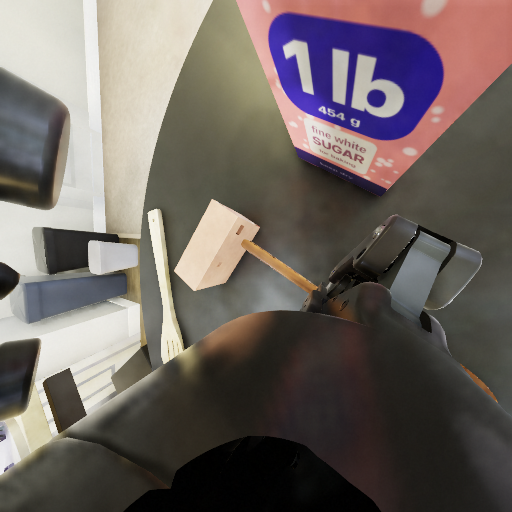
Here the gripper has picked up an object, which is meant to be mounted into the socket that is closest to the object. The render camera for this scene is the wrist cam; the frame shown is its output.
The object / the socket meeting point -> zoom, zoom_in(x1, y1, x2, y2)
zoom_in(180, 210, 280, 310)
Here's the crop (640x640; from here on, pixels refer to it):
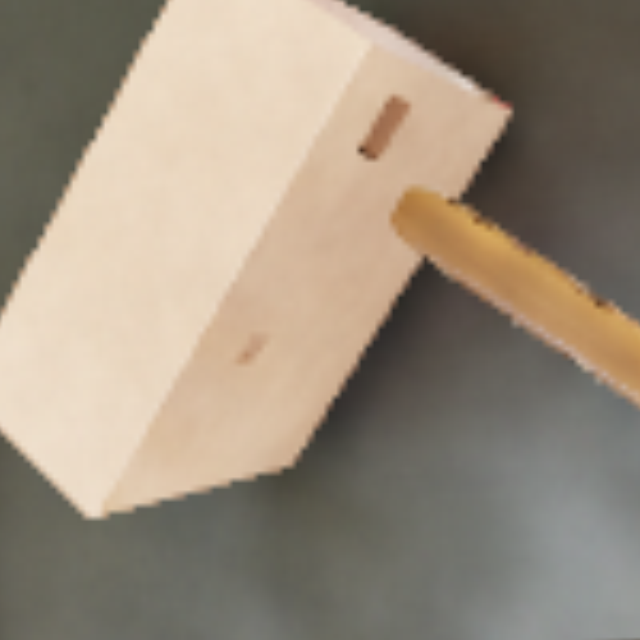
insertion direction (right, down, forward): [-0.76, -0.57, 0.31]
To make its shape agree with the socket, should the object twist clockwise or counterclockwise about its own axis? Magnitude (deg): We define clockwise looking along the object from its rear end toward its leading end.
Can't tell exactly from this view: probably between 30 degrees clockwise and 17 degrees counterclockwise. I'd look again from closer, or from another side.
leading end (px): (403, 202)
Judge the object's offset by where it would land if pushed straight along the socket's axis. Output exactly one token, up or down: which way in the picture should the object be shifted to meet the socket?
up
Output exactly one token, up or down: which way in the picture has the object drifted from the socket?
down
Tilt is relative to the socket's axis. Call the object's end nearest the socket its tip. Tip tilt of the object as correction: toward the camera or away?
As correction, the tip should be tilted 4° away from the camera.
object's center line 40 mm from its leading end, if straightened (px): (593, 342)
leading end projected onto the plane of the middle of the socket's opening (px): (361, 171)
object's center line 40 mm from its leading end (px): (600, 338)
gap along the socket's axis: 9.8 mm
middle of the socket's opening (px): (384, 128)
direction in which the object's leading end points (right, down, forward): [-0.79, -0.56, 0.25]
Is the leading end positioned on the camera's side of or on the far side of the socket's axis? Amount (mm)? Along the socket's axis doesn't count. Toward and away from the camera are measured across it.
Unclear from this view: probably between 5.0 mm to the camera's side and 5.0 mm to the far side. I'd look again from closer, or from another side.
